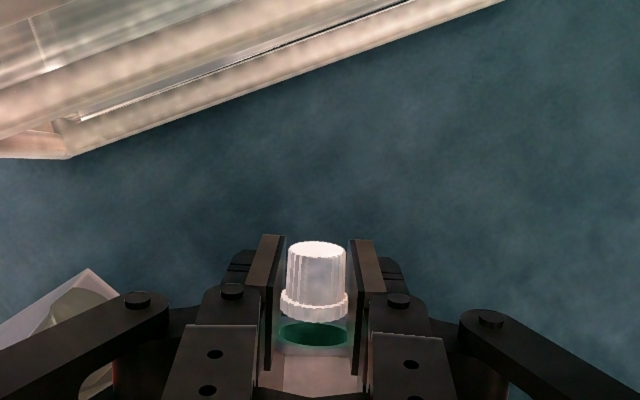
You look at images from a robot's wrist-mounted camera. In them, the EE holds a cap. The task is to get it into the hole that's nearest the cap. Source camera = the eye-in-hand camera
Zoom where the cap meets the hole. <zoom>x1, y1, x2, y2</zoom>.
<zoom>230, 190, 440, 400</zoom>
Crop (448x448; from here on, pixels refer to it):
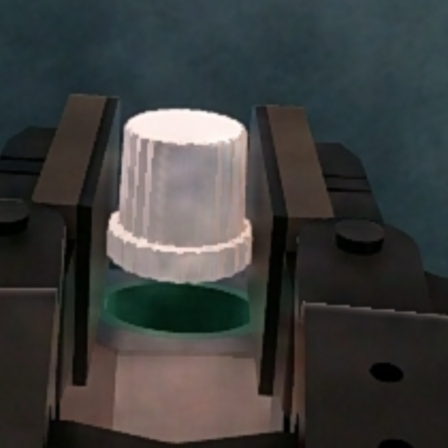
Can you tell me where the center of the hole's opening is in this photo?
(180, 306)
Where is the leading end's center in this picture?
(179, 253)
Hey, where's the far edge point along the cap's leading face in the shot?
(181, 225)
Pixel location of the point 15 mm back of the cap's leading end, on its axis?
(185, 143)
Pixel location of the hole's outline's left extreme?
(104, 301)
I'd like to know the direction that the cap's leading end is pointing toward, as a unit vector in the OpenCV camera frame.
[-0.05, 0.98, 0.20]
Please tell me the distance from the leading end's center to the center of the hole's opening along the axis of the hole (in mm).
8.9 mm
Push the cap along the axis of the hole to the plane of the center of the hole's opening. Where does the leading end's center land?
(175, 319)
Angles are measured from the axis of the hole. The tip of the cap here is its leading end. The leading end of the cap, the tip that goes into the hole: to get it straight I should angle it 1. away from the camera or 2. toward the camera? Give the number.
2
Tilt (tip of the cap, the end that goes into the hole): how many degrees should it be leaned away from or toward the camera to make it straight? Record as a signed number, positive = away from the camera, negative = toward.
-7.6°
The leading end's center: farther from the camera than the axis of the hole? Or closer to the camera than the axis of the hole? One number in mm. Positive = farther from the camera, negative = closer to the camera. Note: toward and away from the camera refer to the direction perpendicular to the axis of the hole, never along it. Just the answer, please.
-5.4
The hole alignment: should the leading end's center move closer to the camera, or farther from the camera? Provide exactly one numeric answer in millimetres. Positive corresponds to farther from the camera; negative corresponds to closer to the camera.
5.4
